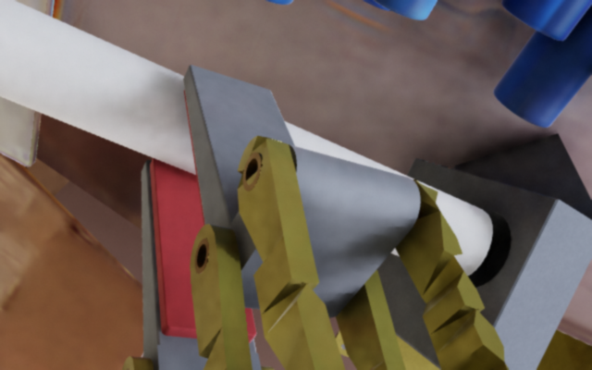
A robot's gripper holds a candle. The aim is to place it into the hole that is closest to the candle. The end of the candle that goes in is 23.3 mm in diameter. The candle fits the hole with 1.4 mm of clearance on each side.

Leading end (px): (469, 244)
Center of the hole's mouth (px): (476, 248)
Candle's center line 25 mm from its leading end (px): (402, 216)
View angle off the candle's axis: 57°
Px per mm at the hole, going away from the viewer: 2.3
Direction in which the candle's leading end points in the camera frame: [0.89, 0.37, 0.28]
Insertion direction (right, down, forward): [0.80, 0.39, 0.45]
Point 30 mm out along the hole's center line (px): (408, 213)
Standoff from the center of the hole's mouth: 2.9 mm
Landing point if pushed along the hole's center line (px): (475, 247)
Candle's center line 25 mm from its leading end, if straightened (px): (412, 215)

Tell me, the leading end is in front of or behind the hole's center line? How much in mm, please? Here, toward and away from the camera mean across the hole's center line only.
0.6 mm behind

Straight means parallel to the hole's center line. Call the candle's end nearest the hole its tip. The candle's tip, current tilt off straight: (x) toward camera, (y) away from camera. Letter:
x

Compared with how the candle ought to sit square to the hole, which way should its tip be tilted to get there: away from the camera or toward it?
Away from the camera
